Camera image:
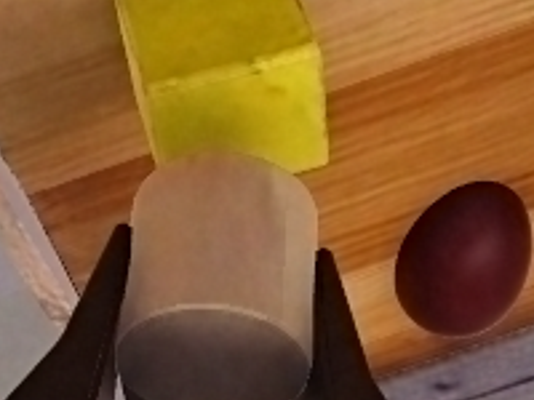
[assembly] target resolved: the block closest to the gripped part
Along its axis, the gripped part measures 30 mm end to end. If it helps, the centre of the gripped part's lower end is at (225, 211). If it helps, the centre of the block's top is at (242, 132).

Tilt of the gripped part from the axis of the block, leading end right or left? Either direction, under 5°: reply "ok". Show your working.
Leading end at (225, 211)
20 mm back along its center line: (216, 313)
If it were straight, that would be at (258, 310)
The difference has a component of 40.0 px left
At about 6.78 px/mm, that's 40.0 / 6.78 = 5.9 mm
Its rear end leans asin(5.9 / 20) = 17° that way, so its leading end points right
=> Right

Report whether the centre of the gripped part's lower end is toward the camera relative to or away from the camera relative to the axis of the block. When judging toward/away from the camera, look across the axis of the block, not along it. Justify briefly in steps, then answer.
Leading end at (225, 211), block at (242, 132)
Gap along the axis ≈ 16.4 mm
Pushed straight on, it lands at (201, 139)
Its miss has a component of 7.2 px toward the camera
Scale that way ≈ 4.15 px/mm
Offset = 7.2 / 4.15 = 1.7 mm
=> Toward

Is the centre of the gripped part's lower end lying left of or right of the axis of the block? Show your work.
Leading end at (225, 211), block at (242, 132)
Gap along the axis ≈ 16.4 mm
Pushed straight on, it lands at (201, 139)
Its miss has a component of 40.6 px left
Scale that way ≈ 6.06 px/mm
Offset = 40.6 / 6.06 = 6.7 mm
=> Left
